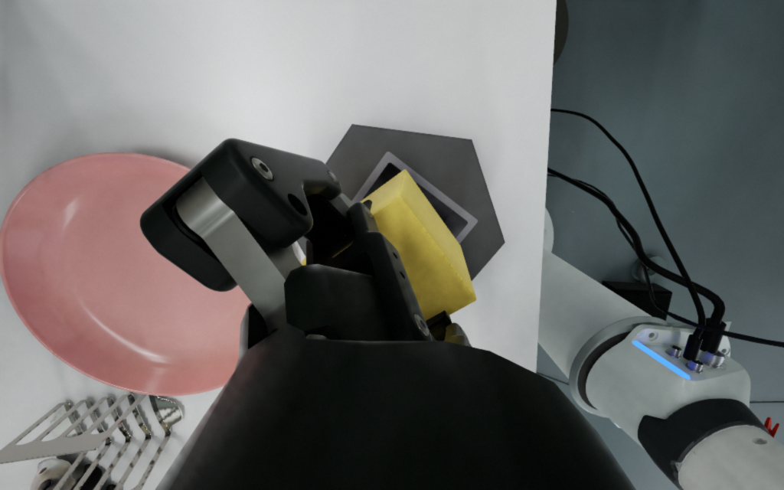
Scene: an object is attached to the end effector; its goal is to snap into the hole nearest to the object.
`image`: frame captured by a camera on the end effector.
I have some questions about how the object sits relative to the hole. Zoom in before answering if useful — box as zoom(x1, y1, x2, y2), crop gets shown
zoom(200, 90, 490, 380)
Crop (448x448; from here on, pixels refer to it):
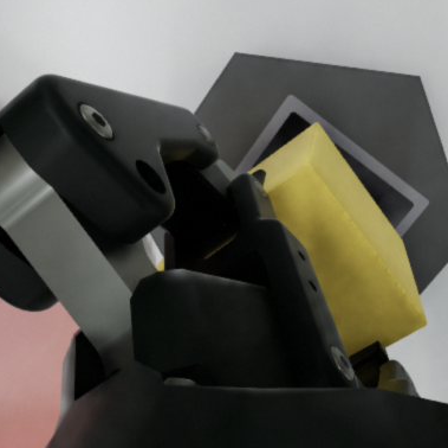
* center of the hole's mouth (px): (309, 220)
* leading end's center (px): (301, 224)
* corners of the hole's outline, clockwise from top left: (292, 110), (415, 204), (323, 316), (201, 237)
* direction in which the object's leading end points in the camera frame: [0.07, -0.39, 0.92]
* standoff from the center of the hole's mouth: 8.0 mm
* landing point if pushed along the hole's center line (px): (299, 218)

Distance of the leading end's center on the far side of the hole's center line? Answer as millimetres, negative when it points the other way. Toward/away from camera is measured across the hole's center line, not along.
-2.1

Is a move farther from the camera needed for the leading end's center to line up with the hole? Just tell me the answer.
yes

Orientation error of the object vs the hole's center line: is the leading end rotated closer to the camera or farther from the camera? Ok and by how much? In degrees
closer, 2°

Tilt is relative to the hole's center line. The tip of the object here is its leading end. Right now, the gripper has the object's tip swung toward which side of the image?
Right

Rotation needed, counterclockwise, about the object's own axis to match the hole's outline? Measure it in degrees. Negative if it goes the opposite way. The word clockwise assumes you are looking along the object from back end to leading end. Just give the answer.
16

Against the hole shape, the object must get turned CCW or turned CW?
CCW
